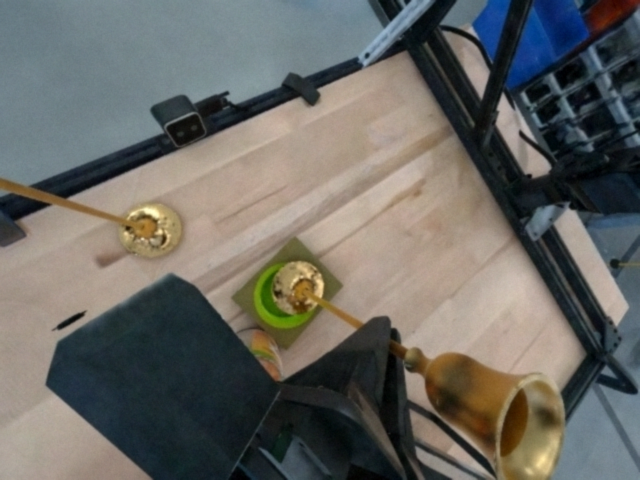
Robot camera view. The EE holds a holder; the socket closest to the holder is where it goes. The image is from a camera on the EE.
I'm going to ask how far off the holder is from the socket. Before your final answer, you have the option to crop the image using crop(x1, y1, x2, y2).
crop(250, 220, 470, 440)
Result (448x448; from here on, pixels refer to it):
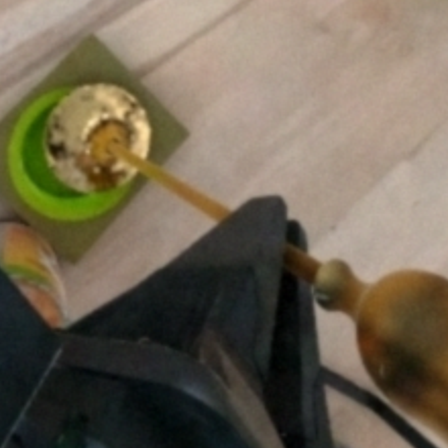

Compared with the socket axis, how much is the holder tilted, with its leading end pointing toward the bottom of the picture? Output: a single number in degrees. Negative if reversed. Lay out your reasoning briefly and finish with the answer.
Leading end at (97, 137)
50 mm back along its center line: (123, 153)
If it were straight, that would be at (113, 147)
The difference has a component of 6.6 px toward the bottom of the picture
At about 1.94 px/mm, that's 6.6 / 1.94 = 3.4 mm
Its tail end leans asin(3.4 / 50) = 4° that way, so its leading end points toward the top of the picture
Answer: -4

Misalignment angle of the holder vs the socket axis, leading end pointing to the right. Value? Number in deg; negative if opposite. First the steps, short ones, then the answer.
Leading end at (97, 137)
50 mm back along its center line: (123, 153)
If it were straight, that would be at (113, 147)
The difference has a component of 10.2 px to the right
At about 1.86 px/mm, that's 10.2 / 1.86 = 5.5 mm
Its tail end leans asin(5.5 / 50) = 6° that way, so its leading end points to the left
Answer: -6

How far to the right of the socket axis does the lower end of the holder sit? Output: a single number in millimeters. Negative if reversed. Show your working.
Leading end at (97, 137), socket at (76, 152)
Gap along the axis ≈ 4.4 mm
Pushed straight in, it lands at (96, 136)
Its miss has a component of 19.7 px to the right
Scale that way ≈ 1.57 px/mm
Offset = 19.7 / 1.57 = 12.5 mm
Answer: 12.5

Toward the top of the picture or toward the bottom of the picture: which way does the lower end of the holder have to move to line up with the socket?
Down

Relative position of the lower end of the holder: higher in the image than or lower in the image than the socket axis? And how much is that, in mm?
Higher, 9.6 mm
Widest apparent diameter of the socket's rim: 113 px
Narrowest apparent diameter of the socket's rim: 107 px
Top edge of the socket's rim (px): (77, 97)
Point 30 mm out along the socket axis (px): (83, 159)
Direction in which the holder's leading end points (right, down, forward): [-0.36, 0.03, 0.93]
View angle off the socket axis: 10 deg
